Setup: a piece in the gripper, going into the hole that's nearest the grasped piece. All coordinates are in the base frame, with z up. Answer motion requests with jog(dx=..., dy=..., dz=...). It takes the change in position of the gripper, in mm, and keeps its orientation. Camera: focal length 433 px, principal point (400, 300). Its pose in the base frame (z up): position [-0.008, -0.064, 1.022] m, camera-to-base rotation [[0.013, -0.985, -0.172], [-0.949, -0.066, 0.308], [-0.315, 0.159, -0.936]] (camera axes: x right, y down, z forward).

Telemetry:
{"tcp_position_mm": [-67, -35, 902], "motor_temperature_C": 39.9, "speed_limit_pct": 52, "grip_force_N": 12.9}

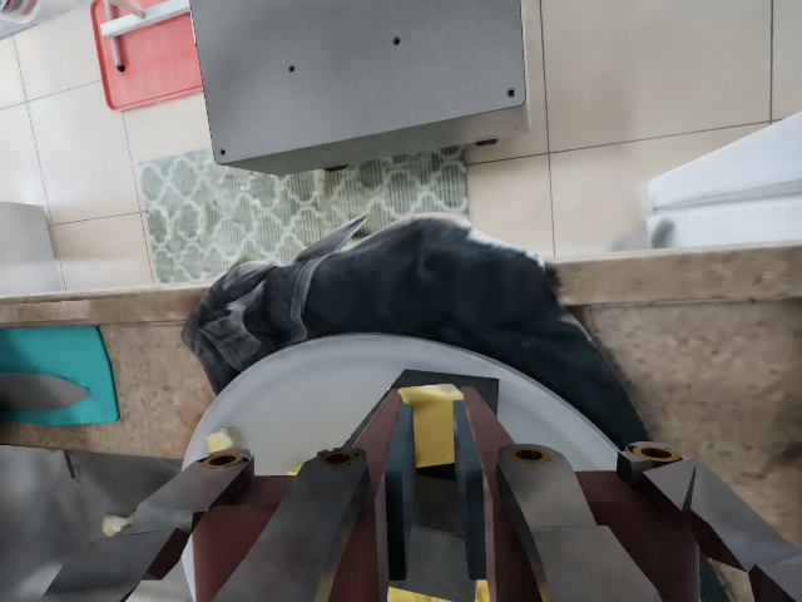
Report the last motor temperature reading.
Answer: 39.9 C
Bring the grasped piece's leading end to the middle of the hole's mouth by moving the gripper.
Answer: jog(dx=-8, dy=2, dz=-11)
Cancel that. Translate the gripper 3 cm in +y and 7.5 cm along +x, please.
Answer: jog(dx=75, dy=30, dz=0)
